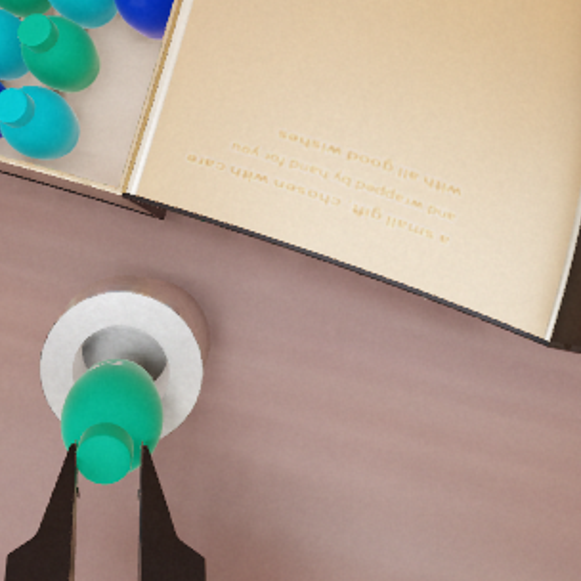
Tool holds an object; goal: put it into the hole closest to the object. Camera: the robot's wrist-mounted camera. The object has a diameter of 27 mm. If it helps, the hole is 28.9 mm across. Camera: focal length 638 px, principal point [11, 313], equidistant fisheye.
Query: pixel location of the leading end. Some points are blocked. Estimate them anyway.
[117, 395]

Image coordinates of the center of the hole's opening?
[120, 373]

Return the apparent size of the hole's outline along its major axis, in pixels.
98

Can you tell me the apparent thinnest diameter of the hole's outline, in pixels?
93

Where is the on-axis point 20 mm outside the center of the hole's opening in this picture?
[116, 395]

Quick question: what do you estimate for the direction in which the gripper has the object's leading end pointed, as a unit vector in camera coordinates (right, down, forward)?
[0.23, -0.25, 0.94]

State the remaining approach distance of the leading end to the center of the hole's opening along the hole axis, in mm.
6.5 mm

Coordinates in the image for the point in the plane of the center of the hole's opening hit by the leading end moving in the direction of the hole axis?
[118, 388]

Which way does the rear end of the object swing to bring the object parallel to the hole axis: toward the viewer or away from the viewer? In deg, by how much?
2 degrees toward

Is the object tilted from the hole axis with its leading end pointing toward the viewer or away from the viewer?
Toward

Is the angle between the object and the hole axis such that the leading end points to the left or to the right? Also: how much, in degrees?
0 degrees

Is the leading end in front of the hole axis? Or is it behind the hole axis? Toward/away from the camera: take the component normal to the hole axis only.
Behind

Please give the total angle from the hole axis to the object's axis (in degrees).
2
